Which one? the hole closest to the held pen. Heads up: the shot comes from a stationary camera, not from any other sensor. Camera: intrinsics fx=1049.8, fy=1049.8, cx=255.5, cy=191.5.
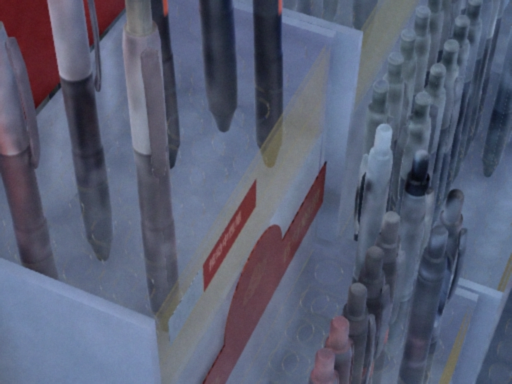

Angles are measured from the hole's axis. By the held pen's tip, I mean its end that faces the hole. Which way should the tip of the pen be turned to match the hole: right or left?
Left
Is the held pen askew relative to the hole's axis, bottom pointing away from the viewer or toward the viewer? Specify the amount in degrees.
away, 5 degrees
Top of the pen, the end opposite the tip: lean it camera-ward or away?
Away
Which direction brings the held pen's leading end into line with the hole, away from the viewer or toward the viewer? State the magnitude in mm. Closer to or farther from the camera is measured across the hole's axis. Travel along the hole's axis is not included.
toward, 0.7 mm
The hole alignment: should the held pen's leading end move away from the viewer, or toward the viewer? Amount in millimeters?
toward, 0.7 mm
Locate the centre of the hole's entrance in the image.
[230, 139]
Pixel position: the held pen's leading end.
[224, 129]
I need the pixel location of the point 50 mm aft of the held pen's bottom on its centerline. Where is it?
[217, 25]
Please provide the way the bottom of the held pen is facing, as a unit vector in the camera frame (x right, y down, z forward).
[0.02, 0.59, 0.81]
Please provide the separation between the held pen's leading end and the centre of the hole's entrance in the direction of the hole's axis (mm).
4.0 mm
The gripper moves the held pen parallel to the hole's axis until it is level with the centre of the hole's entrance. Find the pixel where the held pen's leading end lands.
[223, 138]
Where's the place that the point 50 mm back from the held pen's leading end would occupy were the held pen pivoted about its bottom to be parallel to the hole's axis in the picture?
[226, 15]
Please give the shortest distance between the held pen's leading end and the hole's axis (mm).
2.5 mm
